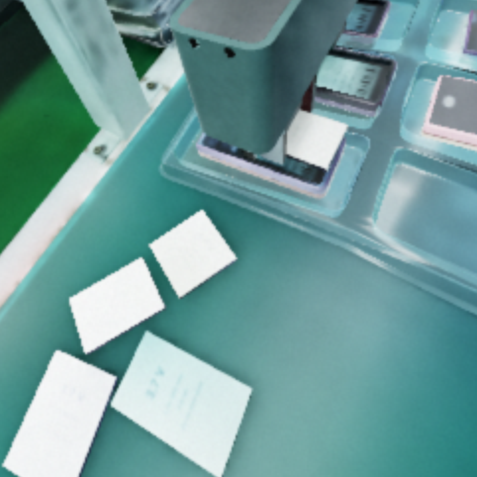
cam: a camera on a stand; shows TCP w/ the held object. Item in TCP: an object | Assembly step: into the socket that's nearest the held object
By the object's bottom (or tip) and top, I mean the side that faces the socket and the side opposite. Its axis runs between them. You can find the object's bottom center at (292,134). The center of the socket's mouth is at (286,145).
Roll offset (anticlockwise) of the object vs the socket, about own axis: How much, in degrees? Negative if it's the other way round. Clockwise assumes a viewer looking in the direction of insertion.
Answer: -2

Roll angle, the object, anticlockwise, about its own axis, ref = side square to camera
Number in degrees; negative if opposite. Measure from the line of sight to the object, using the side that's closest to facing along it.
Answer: -22

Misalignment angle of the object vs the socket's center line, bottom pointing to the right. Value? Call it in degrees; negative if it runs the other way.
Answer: -2

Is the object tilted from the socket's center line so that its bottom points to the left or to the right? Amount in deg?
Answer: Left, 2°

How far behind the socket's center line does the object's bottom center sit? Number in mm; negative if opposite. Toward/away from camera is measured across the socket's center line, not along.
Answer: 4.5

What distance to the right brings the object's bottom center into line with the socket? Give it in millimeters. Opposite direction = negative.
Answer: -5.3
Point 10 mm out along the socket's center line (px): (285,138)

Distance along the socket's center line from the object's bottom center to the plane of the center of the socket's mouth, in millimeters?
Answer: Can't tell exactly at this size: probably 0 to 21 mm. A closer look would help.
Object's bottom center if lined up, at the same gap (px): (285,139)
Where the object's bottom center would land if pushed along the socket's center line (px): (293,140)
